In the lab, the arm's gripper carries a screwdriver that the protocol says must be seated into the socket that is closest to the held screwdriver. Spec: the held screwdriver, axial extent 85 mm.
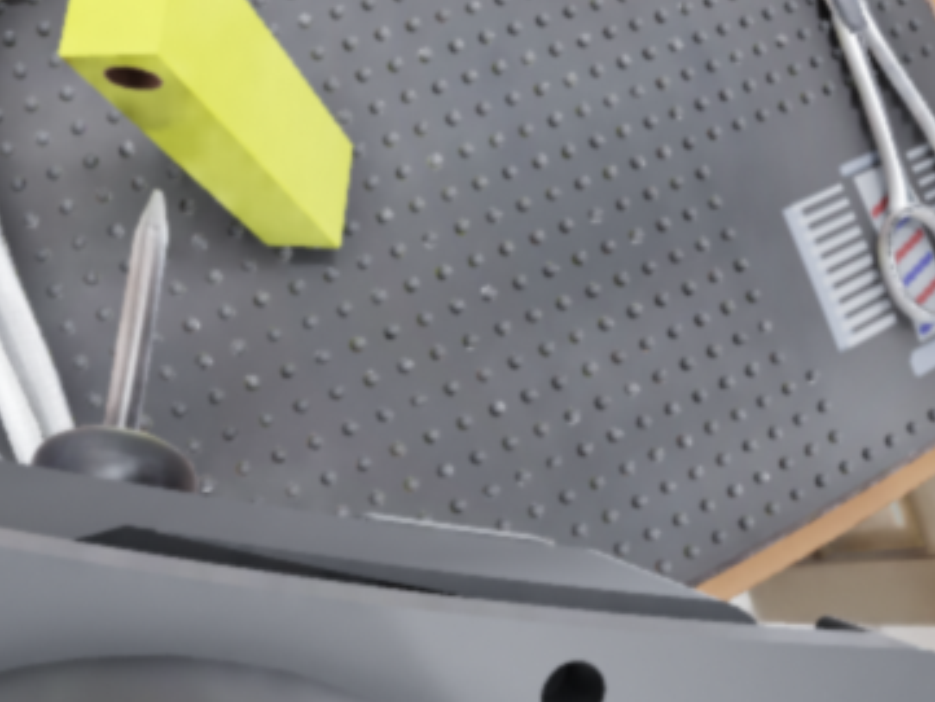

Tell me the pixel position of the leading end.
(158, 191)
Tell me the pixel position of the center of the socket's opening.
(132, 78)
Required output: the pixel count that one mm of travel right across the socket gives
6.6
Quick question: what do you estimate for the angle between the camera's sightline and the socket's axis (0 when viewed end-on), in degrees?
69°
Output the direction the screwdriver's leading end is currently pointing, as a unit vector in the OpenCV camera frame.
[0.13, -0.90, 0.42]
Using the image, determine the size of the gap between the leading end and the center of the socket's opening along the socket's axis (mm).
16.8 mm
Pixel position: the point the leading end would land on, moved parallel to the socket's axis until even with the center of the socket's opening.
(176, 86)
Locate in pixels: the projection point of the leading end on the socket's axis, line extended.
(113, 183)
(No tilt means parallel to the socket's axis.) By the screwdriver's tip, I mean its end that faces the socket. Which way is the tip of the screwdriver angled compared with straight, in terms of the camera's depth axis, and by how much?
Away from the camera, 8°
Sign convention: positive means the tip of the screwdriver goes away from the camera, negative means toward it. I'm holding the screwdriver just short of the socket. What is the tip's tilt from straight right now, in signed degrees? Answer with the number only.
8
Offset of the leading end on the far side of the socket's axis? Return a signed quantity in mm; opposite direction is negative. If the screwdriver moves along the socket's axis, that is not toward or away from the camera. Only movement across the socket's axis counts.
0.2
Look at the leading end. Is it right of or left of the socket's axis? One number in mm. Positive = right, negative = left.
6.6
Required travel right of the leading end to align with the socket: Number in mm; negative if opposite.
-6.6
